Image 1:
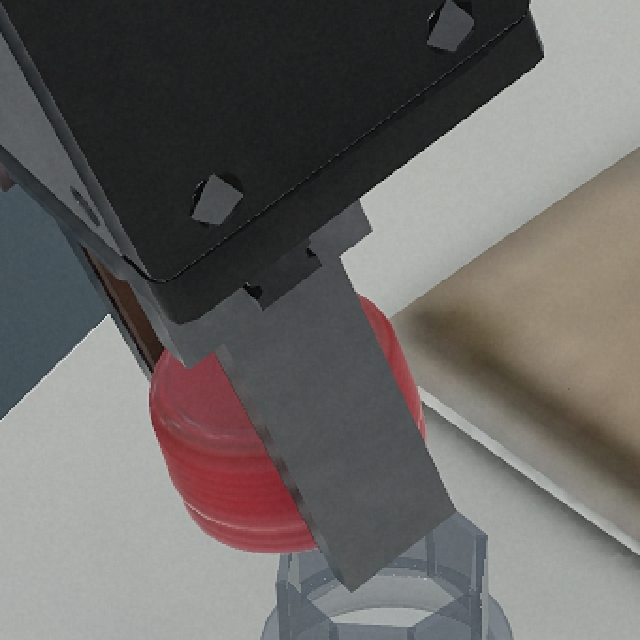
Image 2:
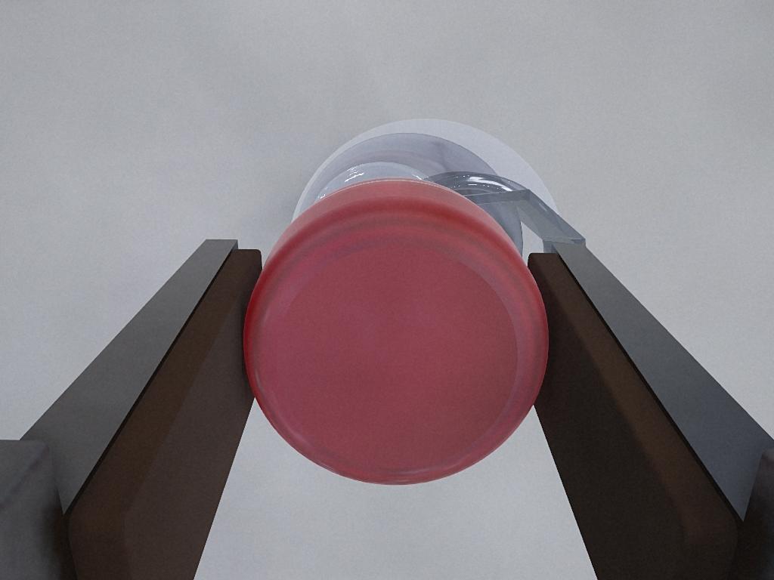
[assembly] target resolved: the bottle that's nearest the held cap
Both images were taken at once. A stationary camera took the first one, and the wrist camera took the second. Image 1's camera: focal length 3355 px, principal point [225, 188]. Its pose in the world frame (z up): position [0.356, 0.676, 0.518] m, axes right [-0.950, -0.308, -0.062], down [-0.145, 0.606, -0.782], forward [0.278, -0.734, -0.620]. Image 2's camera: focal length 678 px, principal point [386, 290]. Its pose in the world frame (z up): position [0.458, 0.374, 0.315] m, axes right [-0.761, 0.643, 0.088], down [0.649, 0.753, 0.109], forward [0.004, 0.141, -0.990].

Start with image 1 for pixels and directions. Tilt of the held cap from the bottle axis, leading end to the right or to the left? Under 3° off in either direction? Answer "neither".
Right

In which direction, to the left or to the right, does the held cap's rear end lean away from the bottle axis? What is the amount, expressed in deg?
Left, 12.2°

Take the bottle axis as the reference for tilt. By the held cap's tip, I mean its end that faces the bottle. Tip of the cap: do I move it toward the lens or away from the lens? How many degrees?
Toward the lens, 1.9°

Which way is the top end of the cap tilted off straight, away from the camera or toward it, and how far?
Toward the camera, 1.9 degrees

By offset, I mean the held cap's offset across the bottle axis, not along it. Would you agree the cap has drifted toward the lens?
No

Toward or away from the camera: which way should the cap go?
Toward the camera
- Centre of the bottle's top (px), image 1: [381, 559]
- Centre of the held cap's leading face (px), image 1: [304, 460]
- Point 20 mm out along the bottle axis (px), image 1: [375, 439]
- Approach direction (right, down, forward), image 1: [0.06, 0.78, 0.62]
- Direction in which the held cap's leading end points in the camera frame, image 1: [0.27, 0.73, 0.62]
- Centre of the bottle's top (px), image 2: [498, 286]
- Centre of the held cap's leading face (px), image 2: [393, 303]
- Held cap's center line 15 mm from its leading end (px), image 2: [395, 350]
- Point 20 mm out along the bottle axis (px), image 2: [545, 306]
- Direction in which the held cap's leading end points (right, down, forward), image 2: [0.00, -0.30, 0.95]
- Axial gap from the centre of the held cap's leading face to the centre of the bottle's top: 6.1 mm
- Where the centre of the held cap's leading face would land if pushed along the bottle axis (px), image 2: [389, 297]
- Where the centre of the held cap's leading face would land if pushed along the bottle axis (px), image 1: [306, 496]
